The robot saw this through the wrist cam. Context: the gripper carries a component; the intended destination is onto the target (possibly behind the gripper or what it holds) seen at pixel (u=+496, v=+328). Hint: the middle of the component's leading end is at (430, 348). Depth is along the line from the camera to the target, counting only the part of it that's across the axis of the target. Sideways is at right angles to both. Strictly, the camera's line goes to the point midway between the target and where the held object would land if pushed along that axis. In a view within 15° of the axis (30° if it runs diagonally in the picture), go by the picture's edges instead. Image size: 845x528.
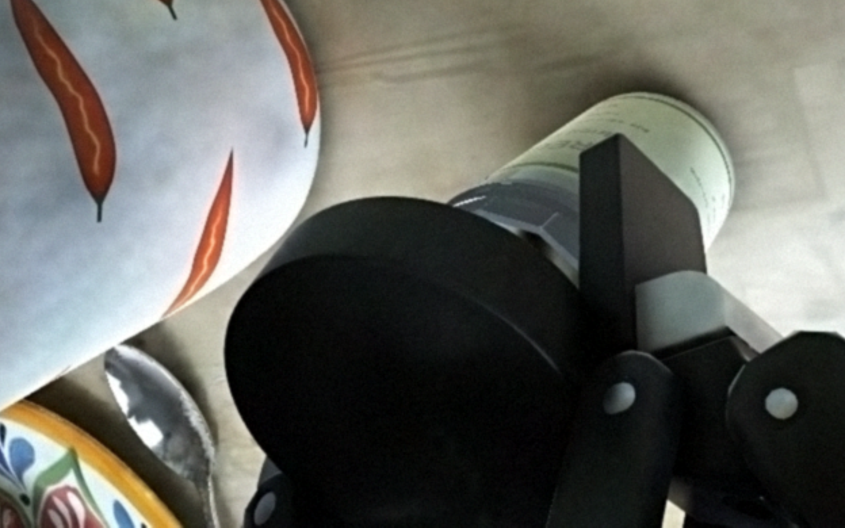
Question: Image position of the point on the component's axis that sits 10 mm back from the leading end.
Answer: (405, 399)

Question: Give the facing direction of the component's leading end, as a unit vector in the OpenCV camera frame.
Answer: [0.36, -0.45, 0.82]

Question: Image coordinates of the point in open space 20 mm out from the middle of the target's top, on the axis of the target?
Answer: (445, 380)

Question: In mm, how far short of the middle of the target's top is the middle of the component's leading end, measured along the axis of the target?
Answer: 36.4 mm

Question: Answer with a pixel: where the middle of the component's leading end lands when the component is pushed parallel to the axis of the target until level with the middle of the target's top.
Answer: (529, 255)

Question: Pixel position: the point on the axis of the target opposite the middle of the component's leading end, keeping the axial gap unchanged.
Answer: (394, 433)

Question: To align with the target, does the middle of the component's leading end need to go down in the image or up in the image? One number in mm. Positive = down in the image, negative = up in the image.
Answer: 4.9

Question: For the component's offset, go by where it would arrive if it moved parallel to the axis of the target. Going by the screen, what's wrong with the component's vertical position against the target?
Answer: It's high

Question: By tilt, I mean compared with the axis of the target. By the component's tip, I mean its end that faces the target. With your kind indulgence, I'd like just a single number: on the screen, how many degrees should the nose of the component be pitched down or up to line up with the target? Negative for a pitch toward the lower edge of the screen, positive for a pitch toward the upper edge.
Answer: -15°

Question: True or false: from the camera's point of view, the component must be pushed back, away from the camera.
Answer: True
